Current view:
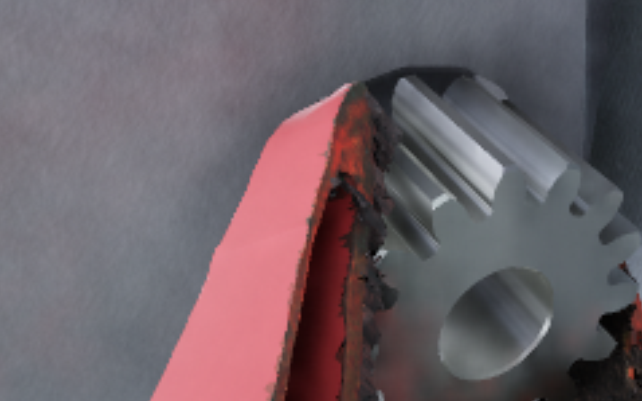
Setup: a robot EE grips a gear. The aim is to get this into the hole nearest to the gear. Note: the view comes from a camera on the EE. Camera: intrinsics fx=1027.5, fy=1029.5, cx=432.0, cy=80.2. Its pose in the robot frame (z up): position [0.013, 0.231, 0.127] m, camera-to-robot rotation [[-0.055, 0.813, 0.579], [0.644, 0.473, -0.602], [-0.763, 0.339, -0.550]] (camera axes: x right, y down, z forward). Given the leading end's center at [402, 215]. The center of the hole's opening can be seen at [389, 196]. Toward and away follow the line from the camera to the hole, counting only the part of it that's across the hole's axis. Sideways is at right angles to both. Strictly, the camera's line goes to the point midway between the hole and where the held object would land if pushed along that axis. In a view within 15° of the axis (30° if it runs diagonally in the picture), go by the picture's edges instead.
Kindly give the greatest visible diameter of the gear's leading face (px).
314 px

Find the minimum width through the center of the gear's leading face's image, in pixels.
232 px

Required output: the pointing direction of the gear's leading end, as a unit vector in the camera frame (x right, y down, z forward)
[-0.46, -0.40, 0.79]

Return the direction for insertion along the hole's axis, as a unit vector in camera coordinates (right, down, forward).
[-0.47, -0.53, 0.70]

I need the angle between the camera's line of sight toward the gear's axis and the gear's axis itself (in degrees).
42°

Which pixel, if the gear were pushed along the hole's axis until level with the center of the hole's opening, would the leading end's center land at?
[390, 197]

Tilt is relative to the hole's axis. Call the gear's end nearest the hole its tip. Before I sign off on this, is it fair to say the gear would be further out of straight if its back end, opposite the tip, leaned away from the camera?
No

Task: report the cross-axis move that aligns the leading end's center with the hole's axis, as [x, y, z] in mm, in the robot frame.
[-0.1, 0.0, 0.1]

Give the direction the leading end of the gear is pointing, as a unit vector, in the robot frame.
[0.16, -0.96, -0.22]

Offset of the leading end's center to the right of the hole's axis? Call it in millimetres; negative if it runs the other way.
0.1

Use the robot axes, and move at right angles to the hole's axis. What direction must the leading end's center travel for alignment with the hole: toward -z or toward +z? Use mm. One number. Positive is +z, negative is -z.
0.1

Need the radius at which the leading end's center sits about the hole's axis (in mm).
0.1 mm
